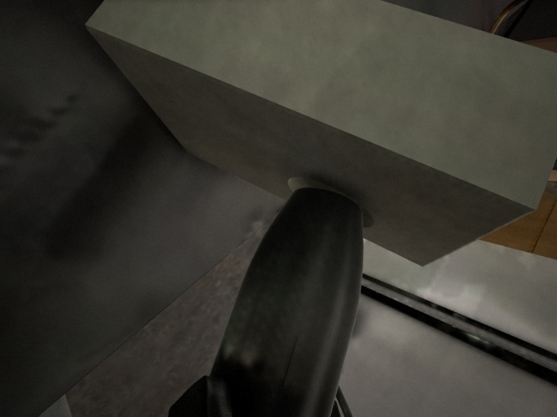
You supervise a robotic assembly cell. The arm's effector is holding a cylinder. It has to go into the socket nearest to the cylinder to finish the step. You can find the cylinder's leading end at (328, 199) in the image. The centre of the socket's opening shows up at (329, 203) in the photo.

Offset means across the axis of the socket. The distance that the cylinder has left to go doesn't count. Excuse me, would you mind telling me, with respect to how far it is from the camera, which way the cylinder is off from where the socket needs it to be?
Too near the camera
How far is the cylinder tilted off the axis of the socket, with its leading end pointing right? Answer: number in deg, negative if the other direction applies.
-11
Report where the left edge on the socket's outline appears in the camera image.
(287, 181)
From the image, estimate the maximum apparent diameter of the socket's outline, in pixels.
96 px
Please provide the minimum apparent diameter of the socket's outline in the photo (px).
27 px
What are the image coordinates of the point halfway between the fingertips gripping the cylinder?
(256, 397)
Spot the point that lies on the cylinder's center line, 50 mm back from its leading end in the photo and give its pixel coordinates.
(286, 339)
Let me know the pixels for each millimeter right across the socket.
2.4
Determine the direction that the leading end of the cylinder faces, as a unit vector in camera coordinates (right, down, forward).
[0.31, -0.92, 0.23]
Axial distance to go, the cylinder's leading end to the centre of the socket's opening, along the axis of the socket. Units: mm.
4 mm
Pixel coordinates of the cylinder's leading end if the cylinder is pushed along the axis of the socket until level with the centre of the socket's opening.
(333, 189)
